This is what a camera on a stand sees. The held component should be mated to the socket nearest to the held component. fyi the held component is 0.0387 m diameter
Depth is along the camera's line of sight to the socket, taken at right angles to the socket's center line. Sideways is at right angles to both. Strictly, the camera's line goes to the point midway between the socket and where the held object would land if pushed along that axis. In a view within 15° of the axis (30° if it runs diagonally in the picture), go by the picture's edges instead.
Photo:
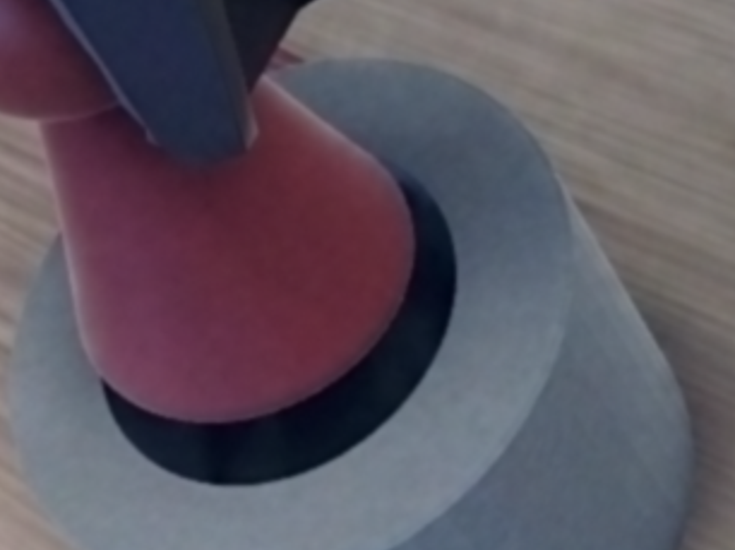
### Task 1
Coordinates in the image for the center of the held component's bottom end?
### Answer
(248, 283)
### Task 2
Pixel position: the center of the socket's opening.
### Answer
(270, 309)
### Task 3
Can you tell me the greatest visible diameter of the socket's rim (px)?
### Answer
389 px
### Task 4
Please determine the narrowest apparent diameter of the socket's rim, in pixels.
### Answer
300 px
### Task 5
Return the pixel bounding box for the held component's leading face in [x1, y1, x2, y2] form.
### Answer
[89, 148, 417, 429]
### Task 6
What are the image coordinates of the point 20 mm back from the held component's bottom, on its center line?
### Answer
(187, 172)
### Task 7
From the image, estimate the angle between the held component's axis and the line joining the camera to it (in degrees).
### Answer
42°
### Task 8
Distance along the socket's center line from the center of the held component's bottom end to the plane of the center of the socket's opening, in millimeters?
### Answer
3.2 mm
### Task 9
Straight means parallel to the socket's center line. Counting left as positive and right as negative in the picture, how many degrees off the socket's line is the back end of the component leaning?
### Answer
-8°
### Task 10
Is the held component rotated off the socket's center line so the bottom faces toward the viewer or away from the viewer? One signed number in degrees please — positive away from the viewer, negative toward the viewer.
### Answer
-1
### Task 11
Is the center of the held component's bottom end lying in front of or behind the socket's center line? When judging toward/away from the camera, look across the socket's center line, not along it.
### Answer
Behind
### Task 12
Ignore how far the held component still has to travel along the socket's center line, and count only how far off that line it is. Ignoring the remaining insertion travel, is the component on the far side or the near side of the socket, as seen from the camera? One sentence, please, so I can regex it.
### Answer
It is on the far side.
